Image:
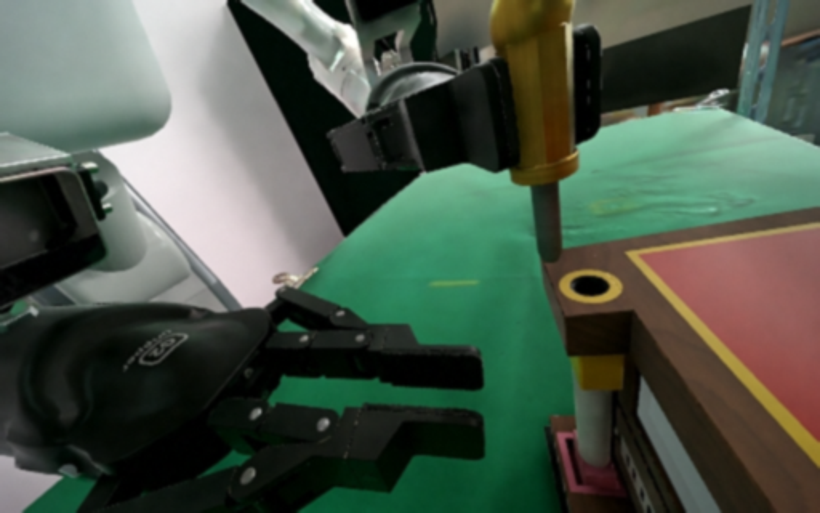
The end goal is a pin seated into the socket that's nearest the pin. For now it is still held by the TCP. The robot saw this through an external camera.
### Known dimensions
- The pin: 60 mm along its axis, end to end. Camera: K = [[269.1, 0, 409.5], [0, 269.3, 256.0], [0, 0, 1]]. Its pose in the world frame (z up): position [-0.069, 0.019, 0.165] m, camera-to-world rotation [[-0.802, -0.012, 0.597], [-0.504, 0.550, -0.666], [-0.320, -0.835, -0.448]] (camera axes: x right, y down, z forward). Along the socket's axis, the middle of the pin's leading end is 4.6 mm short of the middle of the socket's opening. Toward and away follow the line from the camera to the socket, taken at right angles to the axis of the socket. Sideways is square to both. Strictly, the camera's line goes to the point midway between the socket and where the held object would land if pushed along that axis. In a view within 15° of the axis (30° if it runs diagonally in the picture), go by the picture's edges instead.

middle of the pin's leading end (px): (550, 259)
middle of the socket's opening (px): (589, 285)
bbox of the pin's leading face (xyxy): [540, 254, 561, 264]
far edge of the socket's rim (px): (587, 276)
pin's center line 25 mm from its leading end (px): (542, 169)
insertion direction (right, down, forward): [0.32, 0.83, 0.45]
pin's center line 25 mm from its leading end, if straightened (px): (541, 168)
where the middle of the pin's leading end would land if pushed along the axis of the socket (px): (552, 273)
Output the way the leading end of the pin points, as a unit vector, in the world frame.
[0.02, -0.02, -1.00]
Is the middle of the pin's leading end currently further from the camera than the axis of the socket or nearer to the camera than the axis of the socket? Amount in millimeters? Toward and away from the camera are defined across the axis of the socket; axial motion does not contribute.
5.5 mm further
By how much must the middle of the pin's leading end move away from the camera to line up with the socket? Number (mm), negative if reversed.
-5.5
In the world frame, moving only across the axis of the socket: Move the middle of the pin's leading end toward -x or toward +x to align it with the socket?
-x
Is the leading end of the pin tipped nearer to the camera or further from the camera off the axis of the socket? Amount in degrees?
2° further
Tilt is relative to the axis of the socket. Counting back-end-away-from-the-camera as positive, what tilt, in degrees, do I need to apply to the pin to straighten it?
2 degrees
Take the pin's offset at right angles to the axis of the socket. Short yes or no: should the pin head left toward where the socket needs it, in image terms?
No
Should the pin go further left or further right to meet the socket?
right
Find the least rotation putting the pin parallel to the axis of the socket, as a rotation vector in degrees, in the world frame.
[1, 1, 0]
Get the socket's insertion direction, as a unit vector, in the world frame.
[0.00, 0.00, -1.00]
